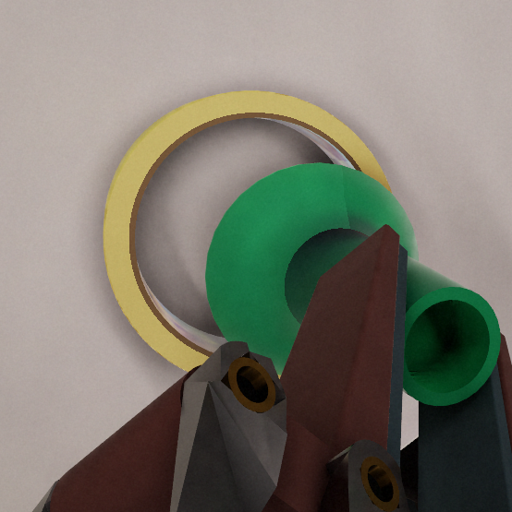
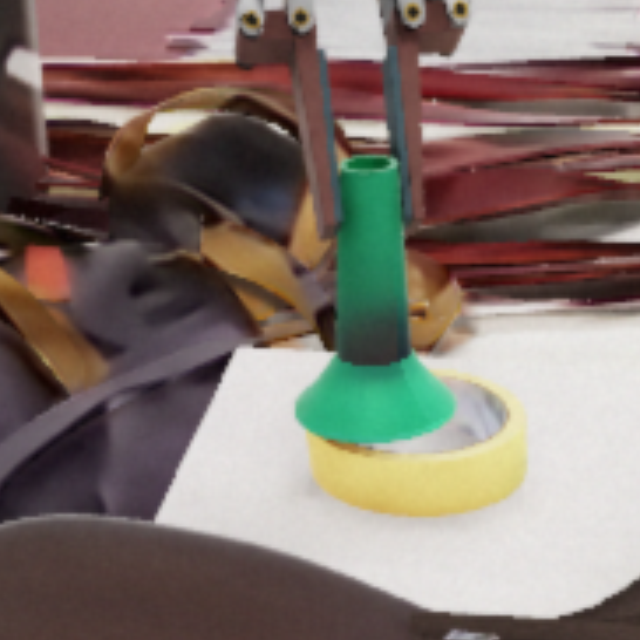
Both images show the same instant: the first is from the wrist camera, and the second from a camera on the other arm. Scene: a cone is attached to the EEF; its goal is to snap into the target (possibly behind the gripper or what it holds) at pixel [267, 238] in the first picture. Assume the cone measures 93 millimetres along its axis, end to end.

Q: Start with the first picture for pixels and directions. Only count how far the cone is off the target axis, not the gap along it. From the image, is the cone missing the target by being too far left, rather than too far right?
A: No

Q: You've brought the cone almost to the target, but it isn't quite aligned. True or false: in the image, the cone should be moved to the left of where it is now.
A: True

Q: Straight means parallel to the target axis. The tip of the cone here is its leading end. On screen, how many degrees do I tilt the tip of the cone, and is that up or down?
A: 3°, down

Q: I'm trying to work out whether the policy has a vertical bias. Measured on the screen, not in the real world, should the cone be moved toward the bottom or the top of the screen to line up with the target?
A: Top
